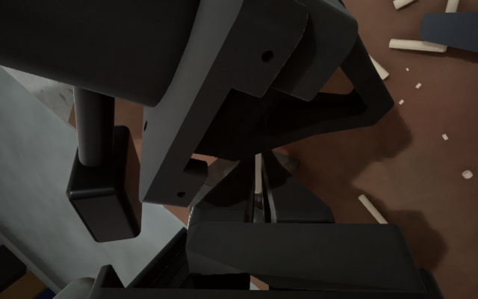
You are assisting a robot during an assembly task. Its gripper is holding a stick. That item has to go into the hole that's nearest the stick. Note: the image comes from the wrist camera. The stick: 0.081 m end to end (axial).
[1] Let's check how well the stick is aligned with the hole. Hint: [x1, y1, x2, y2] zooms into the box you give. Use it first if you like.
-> [200, 130, 300, 230]
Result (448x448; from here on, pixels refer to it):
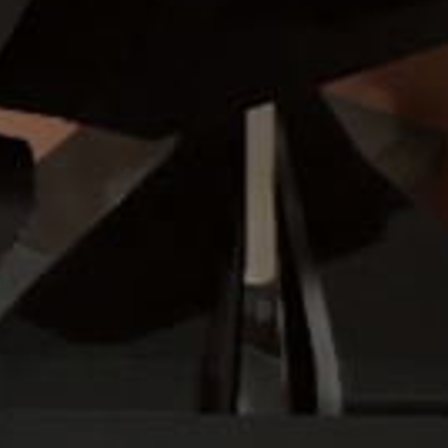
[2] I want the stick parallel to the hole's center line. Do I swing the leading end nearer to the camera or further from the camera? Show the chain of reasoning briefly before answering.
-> Leading end at (255,276)
20 mm back along its center line: (257,155)
If it were straight, that would be at (278,153)
The difference has a component of 4.8 px nearer to the camera
At about 4.13 px/mm, that's 4.8 / 4.13 = 1.2 mm
Its back end leans asin(1.2 / 20) = 3° that way, so its leading end points further from the camera
Answer: Nearer
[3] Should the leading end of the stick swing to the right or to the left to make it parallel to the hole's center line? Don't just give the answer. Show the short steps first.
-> Leading end at (255,276)
20 mm back along its center line: (257,155)
If it were straight, that would be at (278,153)
The difference has a component of 20.6 px to the left
At about 7.79 px/mm, that's 20.6 / 7.79 = 2.6 mm
Its back end leans asin(2.6 / 20) = 7° that way, so its leading end points to the right
Answer: Left
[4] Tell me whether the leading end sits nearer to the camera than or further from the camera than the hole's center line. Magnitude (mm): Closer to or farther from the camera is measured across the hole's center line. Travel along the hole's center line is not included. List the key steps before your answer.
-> Leading end at (255,276), hole at (249,309)
Gap along the axis ≈ 2.5 mm
Pushed straight in, it lands at (252,290)
Its miss has a component of 18.8 px further from the camera
Scale that way ≈ 4.57 px/mm
Offset = 18.8 / 4.57 = 4.1 mm
Answer: 4.1 mm further
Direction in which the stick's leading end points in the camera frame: [0.02, 0.85, 0.53]
